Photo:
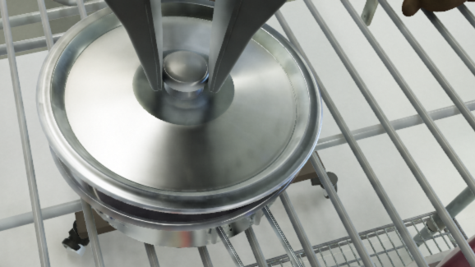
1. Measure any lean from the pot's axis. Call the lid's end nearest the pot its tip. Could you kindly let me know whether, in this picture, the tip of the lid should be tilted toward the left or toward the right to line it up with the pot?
The tip should be tilted toward the right.
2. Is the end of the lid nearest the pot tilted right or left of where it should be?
left
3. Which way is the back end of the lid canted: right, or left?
It's canted right.
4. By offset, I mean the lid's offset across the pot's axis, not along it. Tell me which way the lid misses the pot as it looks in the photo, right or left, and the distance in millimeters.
Right, 1 millimeter
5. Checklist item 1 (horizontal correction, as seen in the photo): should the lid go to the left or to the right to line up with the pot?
Left
